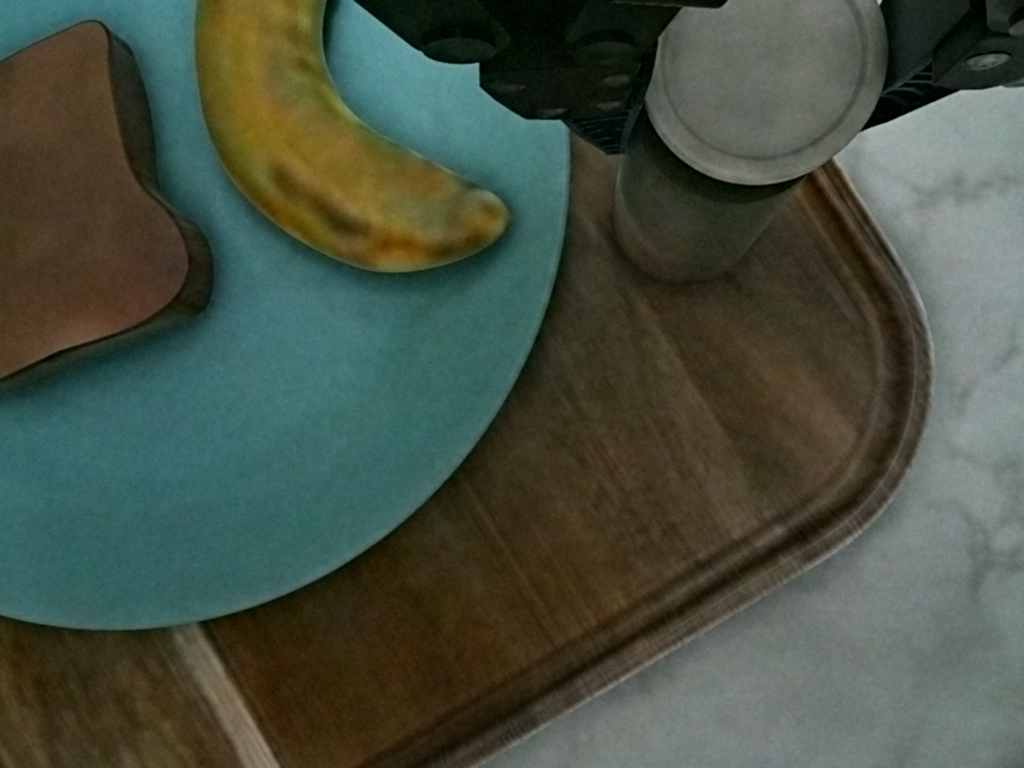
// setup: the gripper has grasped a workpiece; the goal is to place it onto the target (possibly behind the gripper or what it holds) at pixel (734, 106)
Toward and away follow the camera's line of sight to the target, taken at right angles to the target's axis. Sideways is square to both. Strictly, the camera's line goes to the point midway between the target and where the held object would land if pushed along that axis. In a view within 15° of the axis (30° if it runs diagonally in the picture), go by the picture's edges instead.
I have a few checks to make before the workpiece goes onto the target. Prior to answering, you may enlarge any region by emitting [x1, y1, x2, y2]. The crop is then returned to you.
[540, 0, 980, 440]
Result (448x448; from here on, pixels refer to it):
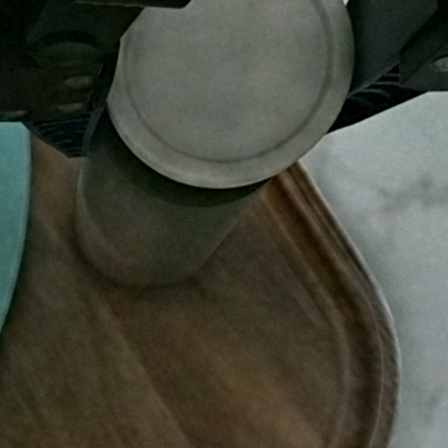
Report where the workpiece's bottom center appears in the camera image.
(221, 68)
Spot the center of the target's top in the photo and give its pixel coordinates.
(198, 108)
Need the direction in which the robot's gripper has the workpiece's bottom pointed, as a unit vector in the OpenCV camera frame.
[0.07, -0.02, 1.00]
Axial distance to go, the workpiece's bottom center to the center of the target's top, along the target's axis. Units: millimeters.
13 mm
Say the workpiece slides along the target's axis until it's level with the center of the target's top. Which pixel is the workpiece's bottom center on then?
(206, 96)
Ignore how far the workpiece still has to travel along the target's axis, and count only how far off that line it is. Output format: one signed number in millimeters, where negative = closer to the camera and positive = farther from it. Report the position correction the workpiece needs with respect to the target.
-3
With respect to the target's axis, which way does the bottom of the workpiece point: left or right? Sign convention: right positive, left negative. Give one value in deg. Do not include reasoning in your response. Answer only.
-2.0
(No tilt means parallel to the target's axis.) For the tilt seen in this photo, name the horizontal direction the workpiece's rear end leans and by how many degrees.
Right, 2.0°
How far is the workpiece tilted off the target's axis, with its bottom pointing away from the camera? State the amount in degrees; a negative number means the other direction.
+2.7
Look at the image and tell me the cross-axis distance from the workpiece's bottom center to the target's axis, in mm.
3 mm
